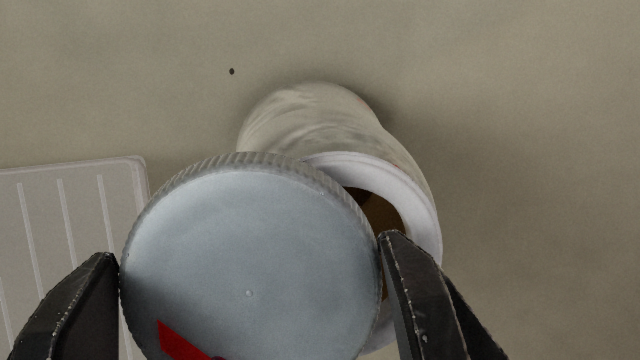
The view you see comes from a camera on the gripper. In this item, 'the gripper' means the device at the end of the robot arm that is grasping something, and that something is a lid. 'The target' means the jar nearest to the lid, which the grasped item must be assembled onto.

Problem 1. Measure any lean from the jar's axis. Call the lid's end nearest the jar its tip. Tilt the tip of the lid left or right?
Left
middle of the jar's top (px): [337, 264]
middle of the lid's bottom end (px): [254, 274]
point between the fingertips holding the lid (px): [247, 260]
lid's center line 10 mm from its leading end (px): [249, 294]
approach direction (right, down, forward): [-0.06, -0.24, 0.97]
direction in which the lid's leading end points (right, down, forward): [0.01, -0.25, 0.97]
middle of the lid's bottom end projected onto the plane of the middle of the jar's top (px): [254, 267]
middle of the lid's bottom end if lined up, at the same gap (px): [339, 272]
